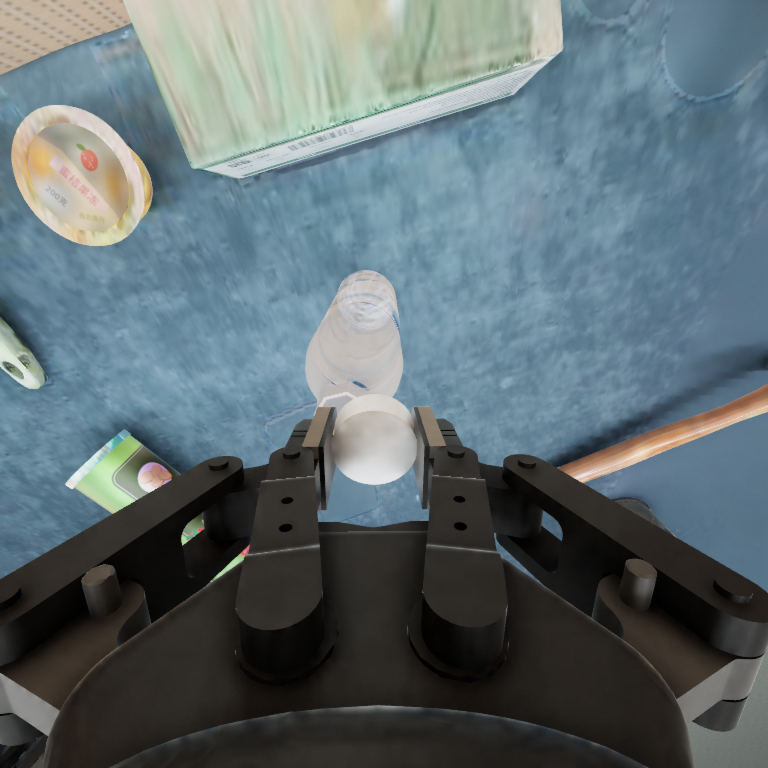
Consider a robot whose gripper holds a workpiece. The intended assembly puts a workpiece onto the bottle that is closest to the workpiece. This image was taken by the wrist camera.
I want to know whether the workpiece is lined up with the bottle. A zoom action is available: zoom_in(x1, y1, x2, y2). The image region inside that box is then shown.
zoom_in(290, 290, 480, 480)
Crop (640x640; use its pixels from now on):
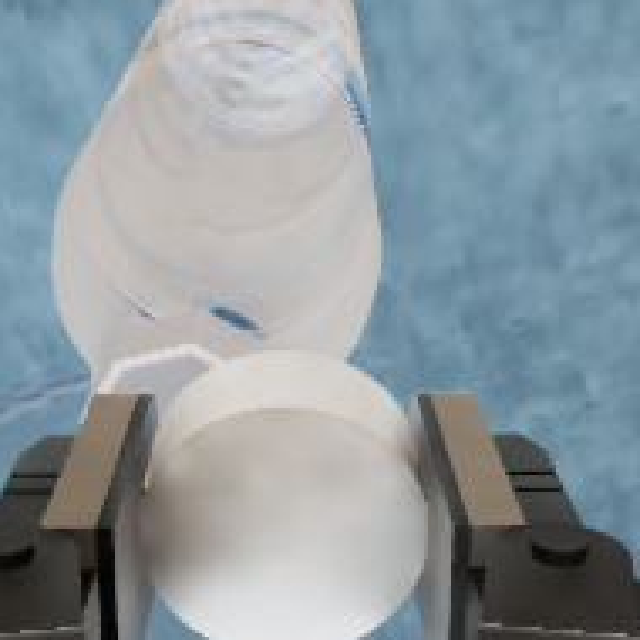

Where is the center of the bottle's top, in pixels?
x=182, y=435

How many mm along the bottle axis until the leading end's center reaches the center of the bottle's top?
14 mm

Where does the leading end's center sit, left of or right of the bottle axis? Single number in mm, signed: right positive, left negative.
12

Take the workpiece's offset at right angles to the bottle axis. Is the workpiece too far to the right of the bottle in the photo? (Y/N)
Y

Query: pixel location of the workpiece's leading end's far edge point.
x=268, y=584

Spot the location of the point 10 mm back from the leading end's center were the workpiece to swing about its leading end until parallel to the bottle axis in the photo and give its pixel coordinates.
x=282, y=520

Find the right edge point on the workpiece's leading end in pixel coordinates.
x=417, y=486

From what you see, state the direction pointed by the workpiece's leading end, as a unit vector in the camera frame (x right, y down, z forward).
[-0.02, -0.40, 0.91]

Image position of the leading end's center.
x=284, y=472

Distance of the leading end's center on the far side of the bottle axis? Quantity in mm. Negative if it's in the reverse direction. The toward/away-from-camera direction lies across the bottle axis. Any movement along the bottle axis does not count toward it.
-5

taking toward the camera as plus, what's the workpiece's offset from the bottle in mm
+5 mm
